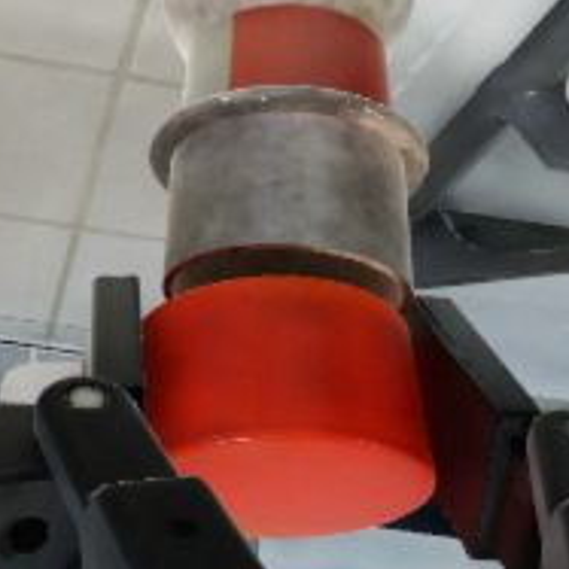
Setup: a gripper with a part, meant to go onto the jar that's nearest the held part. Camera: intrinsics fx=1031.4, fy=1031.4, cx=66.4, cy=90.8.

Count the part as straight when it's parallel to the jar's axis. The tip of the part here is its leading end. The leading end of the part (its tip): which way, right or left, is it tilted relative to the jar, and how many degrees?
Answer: Left, 5°

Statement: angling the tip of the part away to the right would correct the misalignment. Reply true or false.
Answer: true

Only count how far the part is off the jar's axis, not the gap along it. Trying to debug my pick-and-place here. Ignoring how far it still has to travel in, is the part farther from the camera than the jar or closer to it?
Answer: Farther

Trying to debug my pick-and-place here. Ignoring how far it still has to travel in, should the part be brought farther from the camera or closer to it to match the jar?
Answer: Closer

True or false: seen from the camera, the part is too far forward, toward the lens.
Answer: False

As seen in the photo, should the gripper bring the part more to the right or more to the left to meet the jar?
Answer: It should bring it more to the right.

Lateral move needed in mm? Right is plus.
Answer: 3 mm

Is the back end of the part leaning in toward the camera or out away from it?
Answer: toward

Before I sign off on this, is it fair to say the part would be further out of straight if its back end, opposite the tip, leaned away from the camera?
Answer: No
